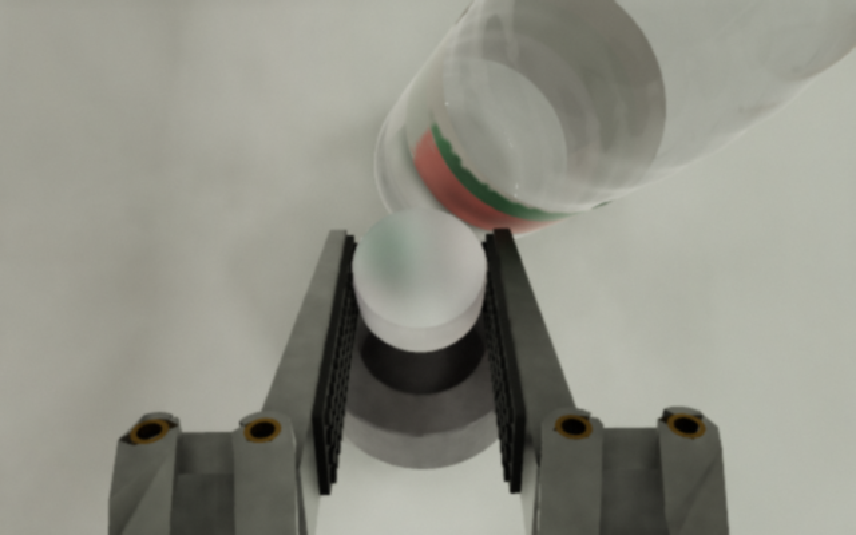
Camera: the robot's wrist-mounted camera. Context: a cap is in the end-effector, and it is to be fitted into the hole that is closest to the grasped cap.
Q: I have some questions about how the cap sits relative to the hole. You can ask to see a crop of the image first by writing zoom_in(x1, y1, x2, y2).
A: zoom_in(280, 150, 570, 440)
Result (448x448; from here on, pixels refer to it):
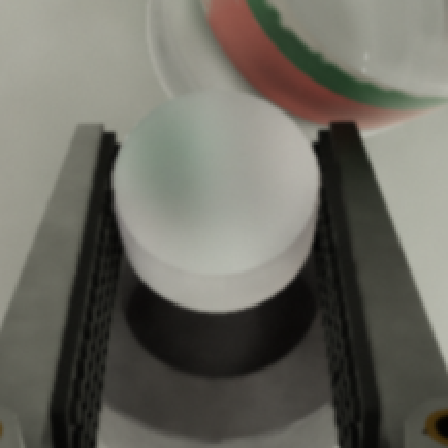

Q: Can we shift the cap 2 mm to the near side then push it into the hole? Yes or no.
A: No. Tilt the cap's tail end 12° to the far side, pivoting on its leading end. Then make that move, and slide it straight in.

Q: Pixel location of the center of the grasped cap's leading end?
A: (217, 223)

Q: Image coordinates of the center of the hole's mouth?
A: (220, 287)

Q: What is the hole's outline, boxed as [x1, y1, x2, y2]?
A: [120, 206, 319, 377]

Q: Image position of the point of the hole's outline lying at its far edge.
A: (216, 205)

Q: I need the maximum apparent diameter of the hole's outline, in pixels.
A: 200 px

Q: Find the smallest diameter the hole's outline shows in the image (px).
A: 171 px

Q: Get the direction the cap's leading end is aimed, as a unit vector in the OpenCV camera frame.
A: [0.00, 0.42, 0.91]

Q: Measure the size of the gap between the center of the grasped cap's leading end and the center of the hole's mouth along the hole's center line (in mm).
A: 18 mm

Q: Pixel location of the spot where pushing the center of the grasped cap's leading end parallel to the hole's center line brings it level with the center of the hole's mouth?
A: (219, 278)

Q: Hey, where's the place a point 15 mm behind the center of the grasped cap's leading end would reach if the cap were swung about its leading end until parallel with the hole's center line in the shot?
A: (215, 171)
